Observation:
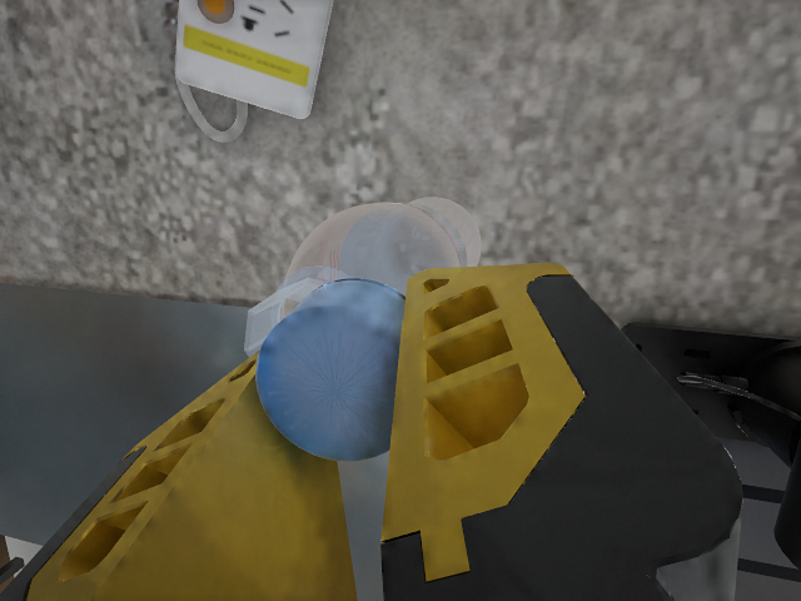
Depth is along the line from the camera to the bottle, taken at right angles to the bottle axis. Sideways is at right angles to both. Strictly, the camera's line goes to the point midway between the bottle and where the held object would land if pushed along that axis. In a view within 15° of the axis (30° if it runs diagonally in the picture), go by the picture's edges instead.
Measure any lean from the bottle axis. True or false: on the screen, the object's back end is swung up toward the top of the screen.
False

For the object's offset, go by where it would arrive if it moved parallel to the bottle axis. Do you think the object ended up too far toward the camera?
Yes

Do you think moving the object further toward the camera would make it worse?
Yes

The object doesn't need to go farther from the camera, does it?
Yes, it does.
